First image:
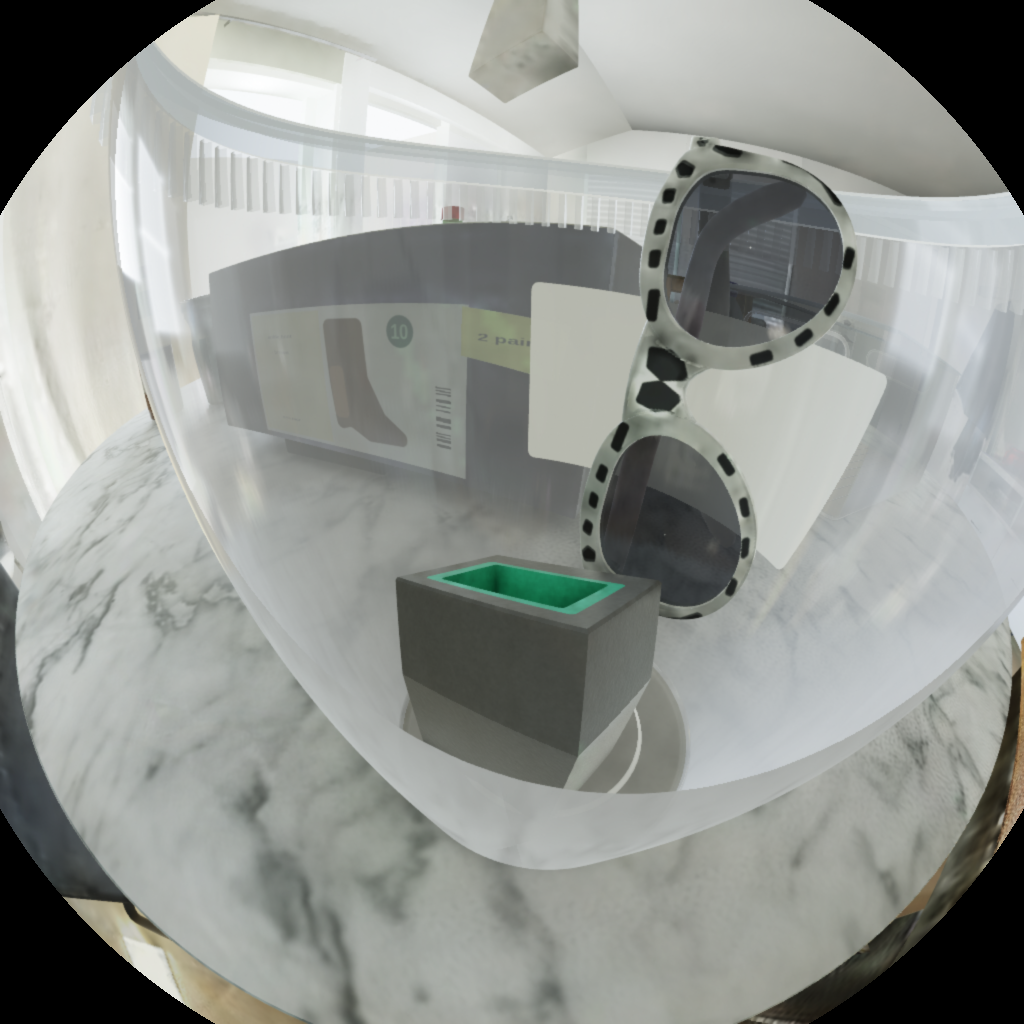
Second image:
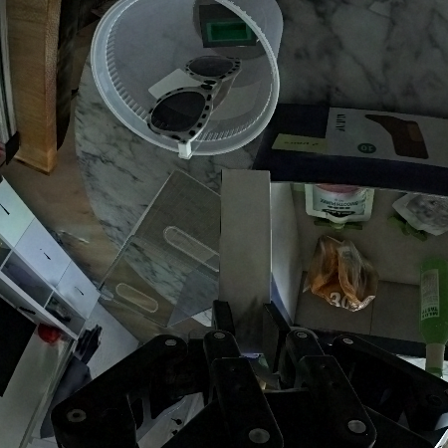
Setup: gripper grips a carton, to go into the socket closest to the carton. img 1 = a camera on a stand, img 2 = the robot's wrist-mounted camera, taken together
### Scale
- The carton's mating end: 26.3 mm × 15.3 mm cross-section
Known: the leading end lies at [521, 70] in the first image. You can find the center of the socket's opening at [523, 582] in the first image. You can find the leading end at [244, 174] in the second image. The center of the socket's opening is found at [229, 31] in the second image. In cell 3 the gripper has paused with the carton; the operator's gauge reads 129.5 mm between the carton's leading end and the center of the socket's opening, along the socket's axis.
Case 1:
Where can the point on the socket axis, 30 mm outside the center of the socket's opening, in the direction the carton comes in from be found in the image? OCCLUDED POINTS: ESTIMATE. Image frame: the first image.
[524, 417]
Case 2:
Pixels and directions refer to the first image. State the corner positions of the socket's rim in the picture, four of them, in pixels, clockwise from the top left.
[440, 578], [495, 564], [609, 584], [563, 608]
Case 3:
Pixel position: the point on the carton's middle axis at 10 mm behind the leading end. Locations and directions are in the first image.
[524, 54]
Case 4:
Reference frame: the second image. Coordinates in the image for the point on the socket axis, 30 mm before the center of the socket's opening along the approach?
[232, 55]
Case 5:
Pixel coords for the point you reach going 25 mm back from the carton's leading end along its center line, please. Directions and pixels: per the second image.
[245, 217]
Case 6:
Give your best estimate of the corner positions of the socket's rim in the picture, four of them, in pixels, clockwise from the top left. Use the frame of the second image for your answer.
[210, 24], [247, 22], [247, 38], [211, 40]
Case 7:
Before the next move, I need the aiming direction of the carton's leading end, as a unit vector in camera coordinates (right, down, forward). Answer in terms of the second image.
[0.03, -1.00, 0.08]
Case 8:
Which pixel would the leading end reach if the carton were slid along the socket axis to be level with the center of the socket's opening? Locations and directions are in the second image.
[229, 30]
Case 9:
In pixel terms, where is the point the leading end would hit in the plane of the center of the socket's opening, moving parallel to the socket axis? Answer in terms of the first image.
[521, 583]
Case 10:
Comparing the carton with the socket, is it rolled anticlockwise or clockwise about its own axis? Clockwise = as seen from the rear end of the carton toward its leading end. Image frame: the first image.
Clockwise
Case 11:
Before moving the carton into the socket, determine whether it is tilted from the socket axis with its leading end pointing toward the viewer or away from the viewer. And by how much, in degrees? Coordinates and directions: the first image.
Toward, 1°
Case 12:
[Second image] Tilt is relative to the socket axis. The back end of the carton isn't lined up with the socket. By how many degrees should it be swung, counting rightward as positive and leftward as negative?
+3°
